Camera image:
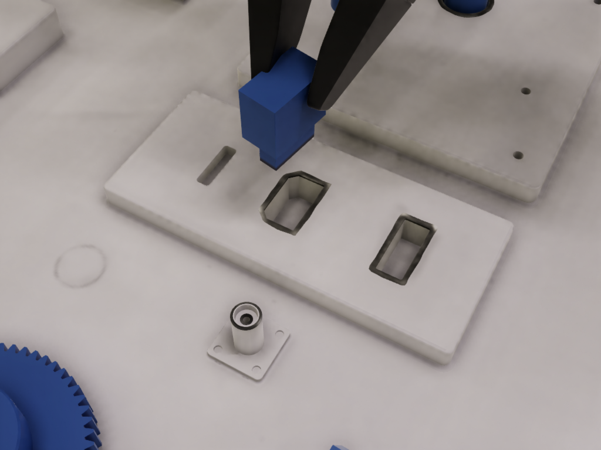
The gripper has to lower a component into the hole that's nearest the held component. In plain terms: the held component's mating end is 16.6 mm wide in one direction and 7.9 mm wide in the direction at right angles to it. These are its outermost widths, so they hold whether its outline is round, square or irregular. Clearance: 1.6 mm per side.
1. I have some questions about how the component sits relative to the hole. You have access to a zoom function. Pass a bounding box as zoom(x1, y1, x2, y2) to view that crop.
zoom(170, 0, 410, 240)
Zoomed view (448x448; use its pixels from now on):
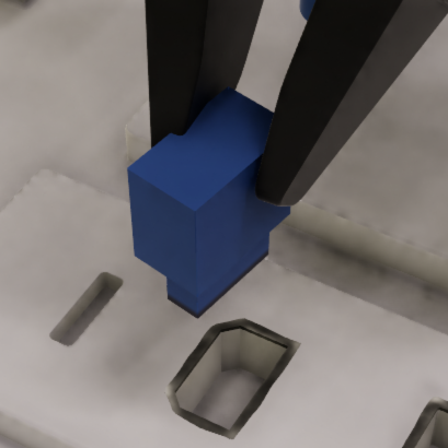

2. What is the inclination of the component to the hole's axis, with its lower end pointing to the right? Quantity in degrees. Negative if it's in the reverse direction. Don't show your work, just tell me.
0

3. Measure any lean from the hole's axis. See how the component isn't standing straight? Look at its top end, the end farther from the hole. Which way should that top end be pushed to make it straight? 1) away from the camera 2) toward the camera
1

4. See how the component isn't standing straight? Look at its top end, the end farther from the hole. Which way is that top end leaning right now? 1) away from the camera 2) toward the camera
2

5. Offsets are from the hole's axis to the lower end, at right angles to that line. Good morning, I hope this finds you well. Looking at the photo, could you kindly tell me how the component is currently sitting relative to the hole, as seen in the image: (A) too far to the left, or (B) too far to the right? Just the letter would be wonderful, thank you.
A

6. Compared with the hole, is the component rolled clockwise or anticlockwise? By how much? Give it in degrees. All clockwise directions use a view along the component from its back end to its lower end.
10° clockwise

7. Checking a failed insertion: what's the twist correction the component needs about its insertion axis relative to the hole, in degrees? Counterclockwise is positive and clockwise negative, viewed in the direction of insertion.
10°

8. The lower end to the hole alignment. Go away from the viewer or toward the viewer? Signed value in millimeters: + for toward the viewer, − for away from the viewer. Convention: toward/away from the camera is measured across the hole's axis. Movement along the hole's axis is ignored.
1

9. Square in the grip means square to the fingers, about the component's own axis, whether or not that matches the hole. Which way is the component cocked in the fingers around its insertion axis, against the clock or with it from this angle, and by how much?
With the clock, 14°

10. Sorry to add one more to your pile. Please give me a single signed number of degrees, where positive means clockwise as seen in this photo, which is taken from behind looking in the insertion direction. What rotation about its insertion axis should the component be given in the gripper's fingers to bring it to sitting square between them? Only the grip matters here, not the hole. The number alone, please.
-14
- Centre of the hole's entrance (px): (228, 373)
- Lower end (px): (213, 272)
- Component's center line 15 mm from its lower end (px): (212, 203)
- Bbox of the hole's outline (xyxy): [175, 326, 286, 428]
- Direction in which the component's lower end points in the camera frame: [-0.01, 0.57, 0.82]
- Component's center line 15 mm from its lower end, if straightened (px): (212, 201)
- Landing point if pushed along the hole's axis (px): (215, 368)
